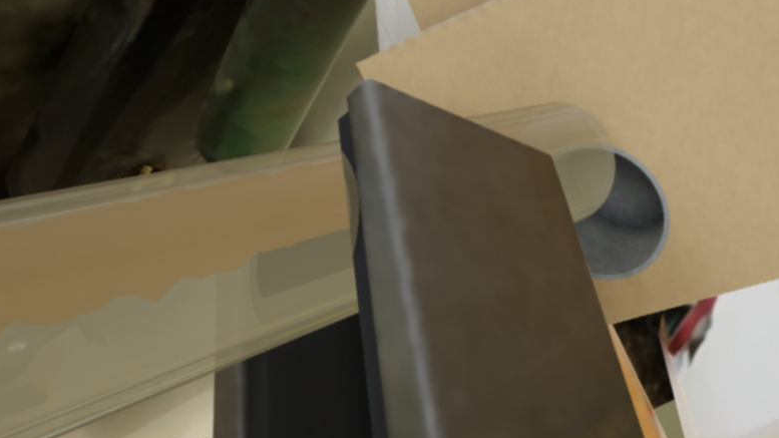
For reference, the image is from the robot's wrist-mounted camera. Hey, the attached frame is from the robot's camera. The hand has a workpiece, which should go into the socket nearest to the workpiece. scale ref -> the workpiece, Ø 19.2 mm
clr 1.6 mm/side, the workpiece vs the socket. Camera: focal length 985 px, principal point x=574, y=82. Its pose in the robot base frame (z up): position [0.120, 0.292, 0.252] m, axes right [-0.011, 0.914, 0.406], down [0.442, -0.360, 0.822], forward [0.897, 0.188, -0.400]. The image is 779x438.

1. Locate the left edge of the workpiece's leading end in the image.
x=509, y=153
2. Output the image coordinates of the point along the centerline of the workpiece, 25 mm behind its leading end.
x=473, y=187
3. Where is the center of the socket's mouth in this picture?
x=597, y=212
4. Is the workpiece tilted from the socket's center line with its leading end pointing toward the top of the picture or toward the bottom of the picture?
down
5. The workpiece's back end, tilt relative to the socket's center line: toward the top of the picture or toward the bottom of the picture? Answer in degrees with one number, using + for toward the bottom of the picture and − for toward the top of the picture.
-11
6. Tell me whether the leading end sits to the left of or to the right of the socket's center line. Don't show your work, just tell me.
left
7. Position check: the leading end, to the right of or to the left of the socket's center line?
left
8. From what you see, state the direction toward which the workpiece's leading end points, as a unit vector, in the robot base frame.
[0.76, 0.62, -0.22]
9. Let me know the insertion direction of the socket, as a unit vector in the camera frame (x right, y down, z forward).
[0.32, -0.28, 0.90]
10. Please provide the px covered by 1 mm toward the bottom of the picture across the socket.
5.6
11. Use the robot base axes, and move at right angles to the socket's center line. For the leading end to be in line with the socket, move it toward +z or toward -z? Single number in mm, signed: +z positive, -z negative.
9.3
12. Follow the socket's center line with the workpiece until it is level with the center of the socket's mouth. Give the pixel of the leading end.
x=568, y=154
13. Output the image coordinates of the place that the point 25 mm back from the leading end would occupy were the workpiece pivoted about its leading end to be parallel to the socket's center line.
x=499, y=226
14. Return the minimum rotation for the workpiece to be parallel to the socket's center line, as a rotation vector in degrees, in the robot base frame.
[-9, 11, 0]
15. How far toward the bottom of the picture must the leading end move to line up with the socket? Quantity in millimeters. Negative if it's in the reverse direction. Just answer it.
9.6
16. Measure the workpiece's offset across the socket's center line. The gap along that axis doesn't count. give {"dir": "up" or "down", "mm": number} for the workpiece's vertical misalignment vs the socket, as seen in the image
{"dir": "up", "mm": 9.6}
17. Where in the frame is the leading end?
x=561, y=162
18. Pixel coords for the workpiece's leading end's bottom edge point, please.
x=555, y=220
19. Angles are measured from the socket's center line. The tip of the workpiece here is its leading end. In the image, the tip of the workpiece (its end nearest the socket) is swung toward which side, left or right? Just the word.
right
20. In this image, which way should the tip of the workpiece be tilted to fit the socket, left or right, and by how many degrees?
Left, 9 degrees
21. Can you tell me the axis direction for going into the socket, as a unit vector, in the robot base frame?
[0.69, 0.56, -0.46]
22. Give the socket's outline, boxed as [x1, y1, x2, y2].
[533, 148, 664, 274]
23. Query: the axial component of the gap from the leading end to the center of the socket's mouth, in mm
3.7 mm
